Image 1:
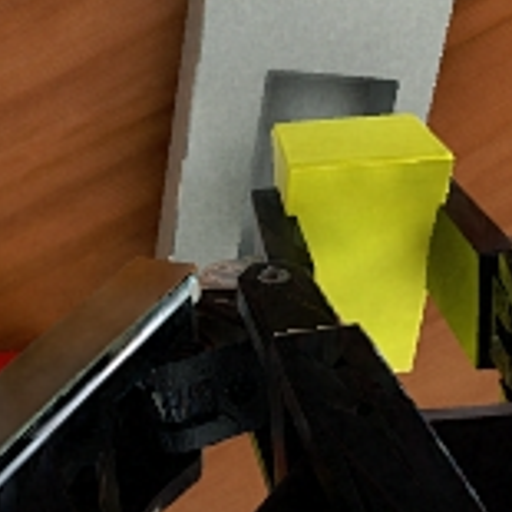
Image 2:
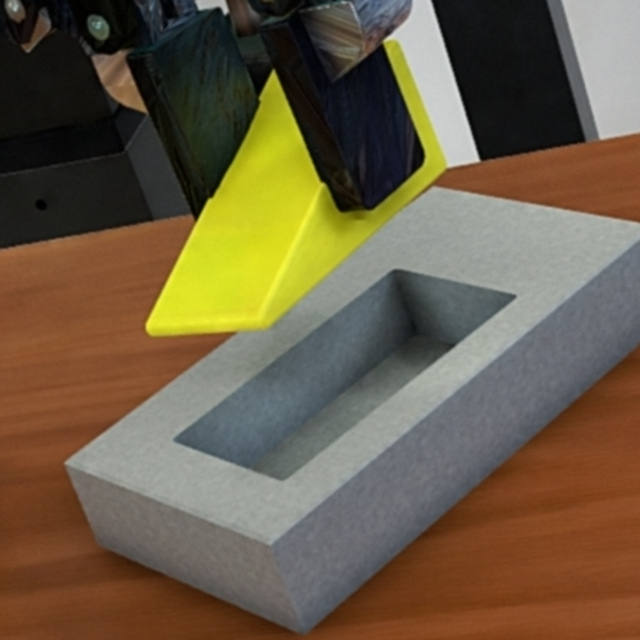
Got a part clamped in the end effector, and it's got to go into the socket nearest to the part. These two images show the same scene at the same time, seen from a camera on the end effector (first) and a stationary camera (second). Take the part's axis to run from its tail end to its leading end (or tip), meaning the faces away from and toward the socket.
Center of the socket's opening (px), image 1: (311, 197)
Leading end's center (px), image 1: (345, 248)
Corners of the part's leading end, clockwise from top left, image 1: (271, 121), (413, 111), (413, 364), (283, 373)
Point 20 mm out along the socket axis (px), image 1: (338, 234)
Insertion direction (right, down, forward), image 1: [-0.14, -0.29, 0.95]
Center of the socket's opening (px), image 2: (345, 367)
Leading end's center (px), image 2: (303, 252)
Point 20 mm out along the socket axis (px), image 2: (314, 277)
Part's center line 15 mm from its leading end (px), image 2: (271, 179)
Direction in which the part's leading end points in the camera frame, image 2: [0.39, 0.86, 0.32]
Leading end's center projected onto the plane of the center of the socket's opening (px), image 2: (342, 368)
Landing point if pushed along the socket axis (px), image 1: (310, 199)
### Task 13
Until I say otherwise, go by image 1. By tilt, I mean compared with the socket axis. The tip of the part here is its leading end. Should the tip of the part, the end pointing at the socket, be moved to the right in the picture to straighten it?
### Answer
No
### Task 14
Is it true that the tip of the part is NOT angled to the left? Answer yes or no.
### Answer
yes
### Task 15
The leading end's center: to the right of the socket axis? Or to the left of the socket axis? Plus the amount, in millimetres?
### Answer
Left, 0.4 mm
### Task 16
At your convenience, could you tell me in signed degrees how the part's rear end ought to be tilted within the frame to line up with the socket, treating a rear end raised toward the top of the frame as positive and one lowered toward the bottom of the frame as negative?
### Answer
-2°
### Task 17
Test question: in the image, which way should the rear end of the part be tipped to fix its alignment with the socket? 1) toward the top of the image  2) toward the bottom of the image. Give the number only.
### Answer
2
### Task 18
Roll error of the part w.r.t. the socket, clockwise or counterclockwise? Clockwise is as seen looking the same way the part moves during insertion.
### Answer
Counterclockwise
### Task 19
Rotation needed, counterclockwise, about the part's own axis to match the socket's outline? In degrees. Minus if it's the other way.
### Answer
-11
